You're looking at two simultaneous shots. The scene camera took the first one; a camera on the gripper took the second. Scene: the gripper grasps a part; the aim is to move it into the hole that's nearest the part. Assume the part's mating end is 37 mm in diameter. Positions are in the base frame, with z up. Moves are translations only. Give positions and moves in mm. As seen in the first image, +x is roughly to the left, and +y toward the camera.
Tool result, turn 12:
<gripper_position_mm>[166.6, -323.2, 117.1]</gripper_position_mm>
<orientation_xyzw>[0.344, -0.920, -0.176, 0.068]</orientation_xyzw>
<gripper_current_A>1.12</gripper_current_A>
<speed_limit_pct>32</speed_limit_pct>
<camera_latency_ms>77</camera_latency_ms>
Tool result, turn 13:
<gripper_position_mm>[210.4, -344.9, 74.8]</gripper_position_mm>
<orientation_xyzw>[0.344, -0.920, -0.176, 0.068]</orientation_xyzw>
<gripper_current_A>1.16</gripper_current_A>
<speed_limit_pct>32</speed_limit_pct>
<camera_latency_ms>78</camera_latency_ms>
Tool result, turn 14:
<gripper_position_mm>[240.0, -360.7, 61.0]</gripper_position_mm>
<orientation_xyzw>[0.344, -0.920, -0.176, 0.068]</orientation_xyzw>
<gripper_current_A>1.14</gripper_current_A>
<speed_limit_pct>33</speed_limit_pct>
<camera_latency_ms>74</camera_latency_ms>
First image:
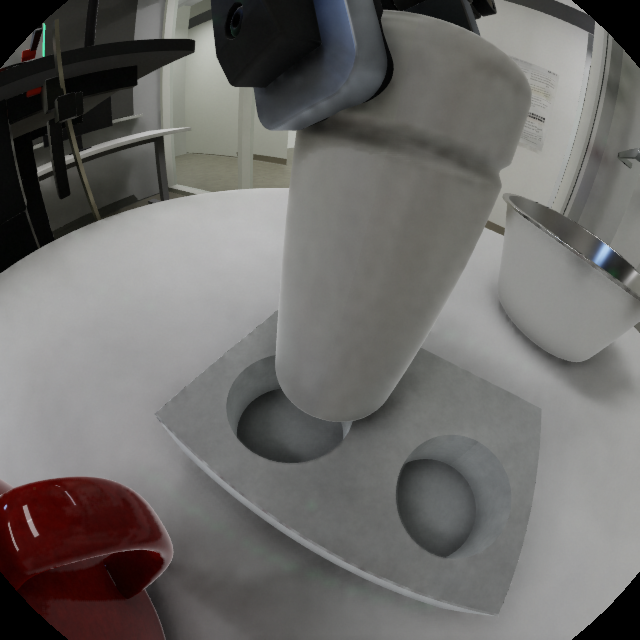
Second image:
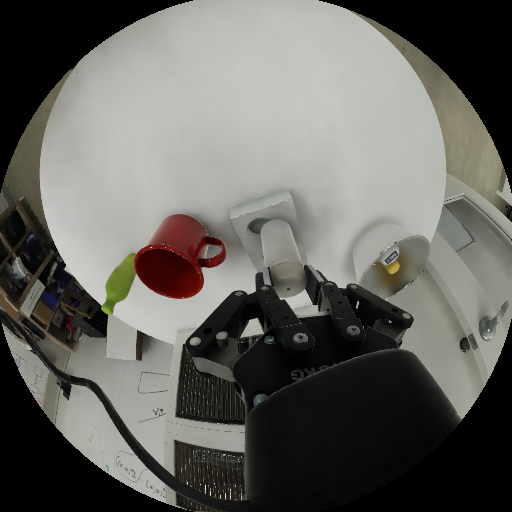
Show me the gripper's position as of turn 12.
[166.6, -323.2, 117.1]
